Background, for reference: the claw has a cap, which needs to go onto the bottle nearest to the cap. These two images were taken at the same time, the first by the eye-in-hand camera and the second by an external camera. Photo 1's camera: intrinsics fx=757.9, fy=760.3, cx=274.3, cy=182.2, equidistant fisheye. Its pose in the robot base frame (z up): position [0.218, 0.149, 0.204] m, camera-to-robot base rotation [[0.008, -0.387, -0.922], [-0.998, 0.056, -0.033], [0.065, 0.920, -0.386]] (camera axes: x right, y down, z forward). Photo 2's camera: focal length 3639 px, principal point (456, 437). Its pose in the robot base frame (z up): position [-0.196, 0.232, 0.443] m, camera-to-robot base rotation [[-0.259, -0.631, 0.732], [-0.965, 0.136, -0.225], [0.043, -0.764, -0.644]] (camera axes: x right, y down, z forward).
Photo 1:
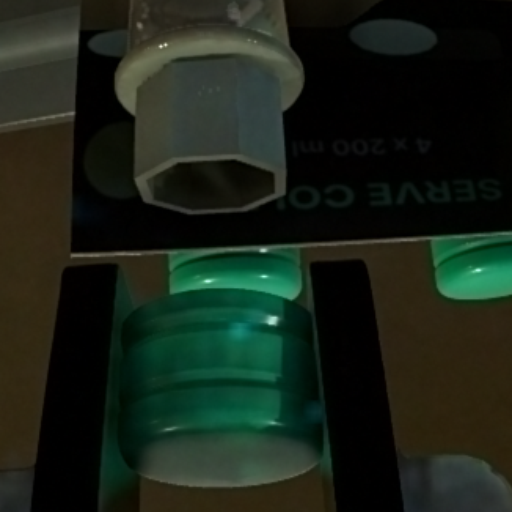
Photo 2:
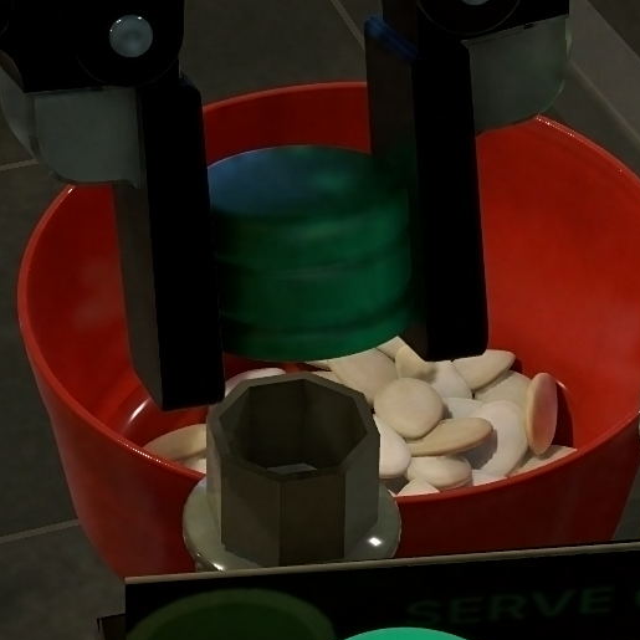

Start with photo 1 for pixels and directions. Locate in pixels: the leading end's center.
(220, 335)
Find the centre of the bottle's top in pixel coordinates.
(212, 186)
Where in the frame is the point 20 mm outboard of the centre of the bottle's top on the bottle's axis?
(218, 337)
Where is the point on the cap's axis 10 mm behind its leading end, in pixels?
(220, 408)
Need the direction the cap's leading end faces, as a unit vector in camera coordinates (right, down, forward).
[-0.04, -0.79, 0.62]
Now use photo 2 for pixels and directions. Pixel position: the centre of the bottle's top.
(292, 425)
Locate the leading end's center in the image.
(303, 319)
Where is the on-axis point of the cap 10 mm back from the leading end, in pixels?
(297, 238)
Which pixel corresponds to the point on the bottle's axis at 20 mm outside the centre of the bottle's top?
(295, 291)
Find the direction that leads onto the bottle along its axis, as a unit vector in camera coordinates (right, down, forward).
[-0.04, 0.76, 0.64]
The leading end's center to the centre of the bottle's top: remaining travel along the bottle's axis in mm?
19.0 mm
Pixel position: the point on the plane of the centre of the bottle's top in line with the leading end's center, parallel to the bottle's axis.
(300, 445)
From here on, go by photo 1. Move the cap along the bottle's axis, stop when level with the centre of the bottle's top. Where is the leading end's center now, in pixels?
(214, 197)
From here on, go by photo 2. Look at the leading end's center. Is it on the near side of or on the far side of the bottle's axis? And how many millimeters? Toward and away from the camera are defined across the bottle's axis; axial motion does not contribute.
3.7 mm to the near side
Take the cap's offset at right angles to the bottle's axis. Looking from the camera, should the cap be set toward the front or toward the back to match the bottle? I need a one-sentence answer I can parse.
It should be set toward the back.
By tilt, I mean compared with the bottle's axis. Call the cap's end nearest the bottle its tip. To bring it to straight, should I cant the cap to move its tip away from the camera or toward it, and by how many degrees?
Tip away from the camera, 15°
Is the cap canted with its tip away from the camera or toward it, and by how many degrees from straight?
Tip toward the camera, 15°
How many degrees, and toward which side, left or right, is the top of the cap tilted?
5 degrees, left
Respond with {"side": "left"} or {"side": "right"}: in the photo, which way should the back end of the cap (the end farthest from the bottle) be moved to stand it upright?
{"side": "right"}
